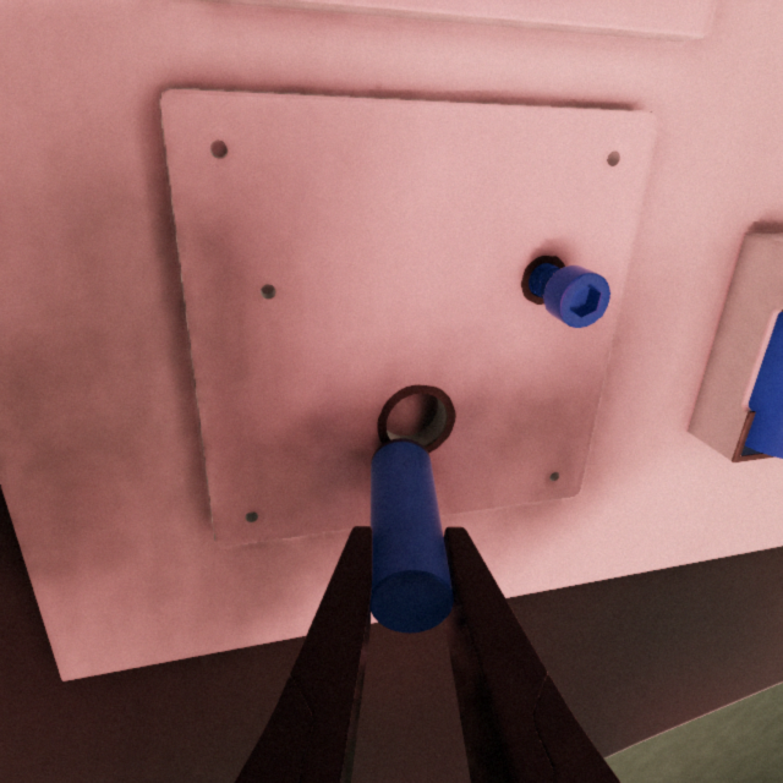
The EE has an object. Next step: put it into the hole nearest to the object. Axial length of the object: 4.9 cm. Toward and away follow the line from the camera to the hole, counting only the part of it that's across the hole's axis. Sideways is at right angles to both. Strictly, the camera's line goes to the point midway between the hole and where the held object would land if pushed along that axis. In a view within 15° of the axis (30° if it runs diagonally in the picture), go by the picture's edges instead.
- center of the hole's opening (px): [417, 422]
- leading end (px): [400, 463]
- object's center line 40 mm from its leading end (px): [408, 568]
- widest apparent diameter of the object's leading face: 60 px
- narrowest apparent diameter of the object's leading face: 51 px
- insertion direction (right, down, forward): [-0.26, -0.42, 0.87]
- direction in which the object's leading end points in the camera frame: [-0.02, -0.42, 0.91]
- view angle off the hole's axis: 34°
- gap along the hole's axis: 3.6 mm
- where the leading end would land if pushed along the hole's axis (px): [397, 456]
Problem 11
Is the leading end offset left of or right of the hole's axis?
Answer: left
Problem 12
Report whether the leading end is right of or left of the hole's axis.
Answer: left
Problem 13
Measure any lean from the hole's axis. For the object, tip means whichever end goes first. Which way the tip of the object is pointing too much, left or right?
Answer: It points too much to the right.
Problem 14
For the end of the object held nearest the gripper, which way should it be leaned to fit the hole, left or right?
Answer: right
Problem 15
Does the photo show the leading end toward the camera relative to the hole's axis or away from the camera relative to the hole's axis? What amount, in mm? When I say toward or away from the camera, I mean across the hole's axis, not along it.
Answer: away, 6.3 mm
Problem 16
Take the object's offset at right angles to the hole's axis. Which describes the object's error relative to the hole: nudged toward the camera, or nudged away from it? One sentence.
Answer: It's nudged away from the camera.
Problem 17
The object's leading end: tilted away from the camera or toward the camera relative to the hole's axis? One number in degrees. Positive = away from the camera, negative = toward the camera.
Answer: +7
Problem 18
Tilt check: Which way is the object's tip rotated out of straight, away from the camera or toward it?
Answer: The tip is rotated 7° away from the camera.
